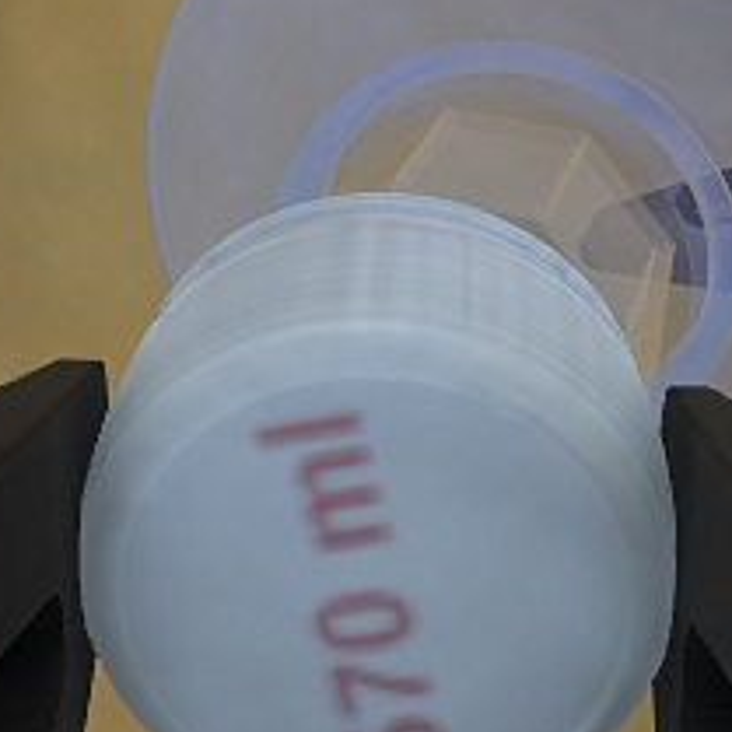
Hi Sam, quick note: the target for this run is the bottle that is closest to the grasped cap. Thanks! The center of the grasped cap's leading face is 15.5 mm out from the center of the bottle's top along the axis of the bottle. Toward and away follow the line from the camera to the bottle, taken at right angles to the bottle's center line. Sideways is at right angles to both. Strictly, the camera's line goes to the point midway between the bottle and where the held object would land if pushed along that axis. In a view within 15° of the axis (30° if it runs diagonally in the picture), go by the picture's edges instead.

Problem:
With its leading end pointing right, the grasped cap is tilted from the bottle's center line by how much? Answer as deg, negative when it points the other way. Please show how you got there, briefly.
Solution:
Leading end at [385, 422]
10 mm back along its center line: [379, 512]
If it were straight, that would be at [340, 503]
The difference has a component of 38.7 px right
At about 17.46 px/mm, that's 38.7 / 17.46 = 2.2 mm
Its rear end leans asin(2.2 / 10) = 13° that way, so its leading end points left
Answer: -13
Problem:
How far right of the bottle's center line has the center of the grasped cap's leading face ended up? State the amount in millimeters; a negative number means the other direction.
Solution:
-1.9
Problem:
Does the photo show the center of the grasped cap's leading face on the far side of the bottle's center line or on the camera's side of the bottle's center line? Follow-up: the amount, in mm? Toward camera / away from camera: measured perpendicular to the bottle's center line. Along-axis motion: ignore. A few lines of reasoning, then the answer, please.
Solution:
Leading end at [385, 422], bottle at [453, 359]
Gap along the axis ≈ 15.5 mm
Pushed straight on, it lands at [444, 318]
Its miss has a component of 31.3 px towards the camera
Scale that way ≈ 12.56 px/mm
Offset = 31.3 / 12.56 = 2.5 mm
Answer: 2.5 mm to the camera's side
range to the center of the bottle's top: 13.8 cm
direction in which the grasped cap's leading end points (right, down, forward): [0.06, -0.35, 0.94]
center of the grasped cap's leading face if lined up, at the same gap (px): [395, 467]
